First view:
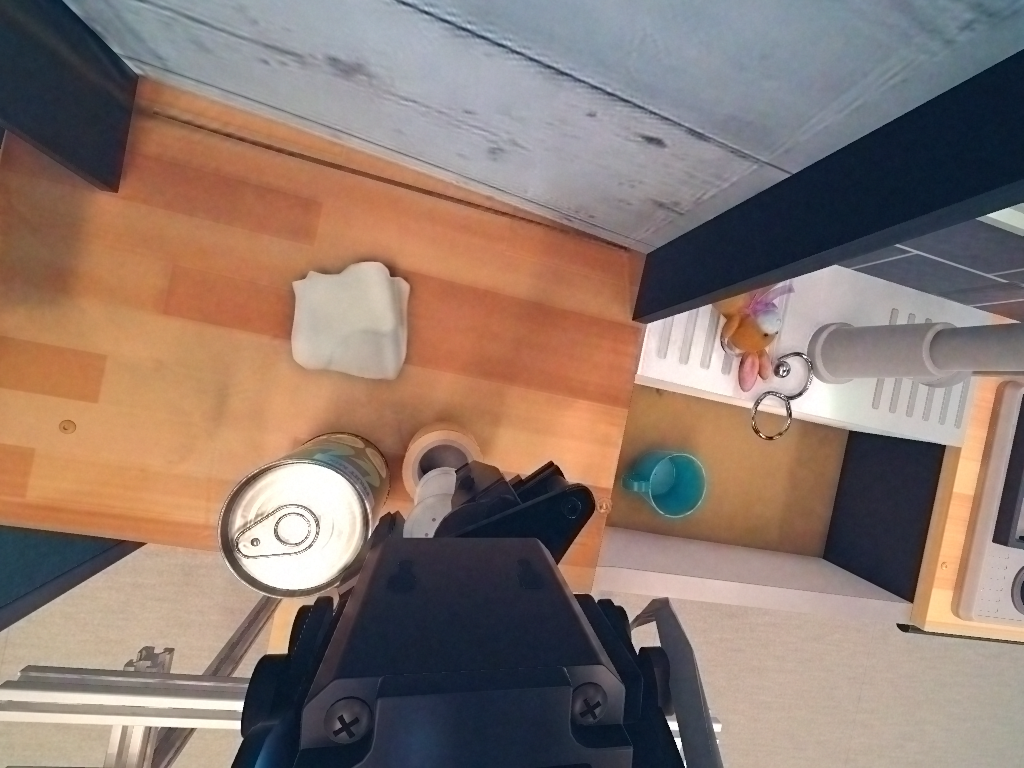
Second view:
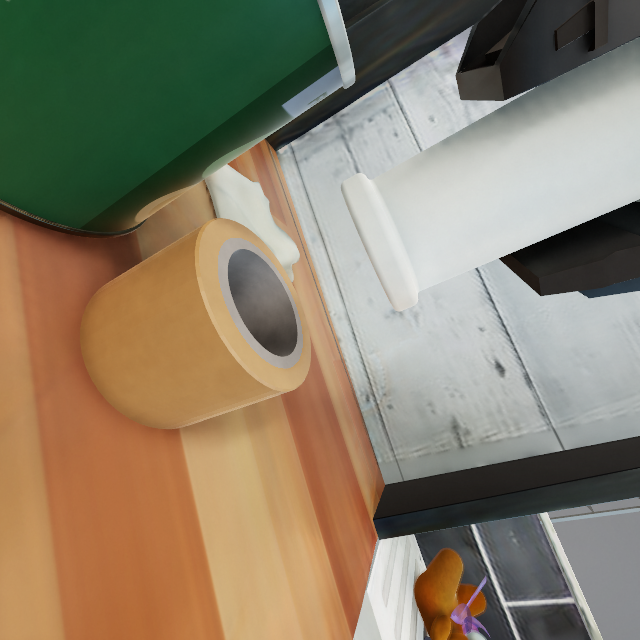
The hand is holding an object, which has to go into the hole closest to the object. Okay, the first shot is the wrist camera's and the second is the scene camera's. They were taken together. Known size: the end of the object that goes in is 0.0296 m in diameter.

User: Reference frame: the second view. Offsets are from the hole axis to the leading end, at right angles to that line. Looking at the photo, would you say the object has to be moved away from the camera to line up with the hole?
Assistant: Yes
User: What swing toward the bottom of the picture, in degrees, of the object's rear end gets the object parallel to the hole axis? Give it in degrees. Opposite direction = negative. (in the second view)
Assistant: 1
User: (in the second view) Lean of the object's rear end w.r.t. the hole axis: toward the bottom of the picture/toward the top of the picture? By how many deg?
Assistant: 1° up
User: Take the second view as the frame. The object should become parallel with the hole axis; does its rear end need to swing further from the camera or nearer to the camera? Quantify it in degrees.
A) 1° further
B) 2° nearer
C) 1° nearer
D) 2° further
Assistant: B
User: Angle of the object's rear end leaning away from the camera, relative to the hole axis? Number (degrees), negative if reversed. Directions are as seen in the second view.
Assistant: 2
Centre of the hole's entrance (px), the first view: [444, 470]
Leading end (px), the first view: [444, 495]
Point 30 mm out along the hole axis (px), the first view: [444, 485]
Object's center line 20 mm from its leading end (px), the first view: [444, 508]
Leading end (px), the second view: [368, 250]
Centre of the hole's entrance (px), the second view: [267, 302]
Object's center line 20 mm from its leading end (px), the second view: [462, 205]
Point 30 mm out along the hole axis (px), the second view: [372, 253]
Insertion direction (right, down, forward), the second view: [-0.88, 0.36, 0.31]
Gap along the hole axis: 29.8 mm
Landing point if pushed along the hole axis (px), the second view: [257, 302]
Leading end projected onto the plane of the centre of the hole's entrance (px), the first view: [443, 479]
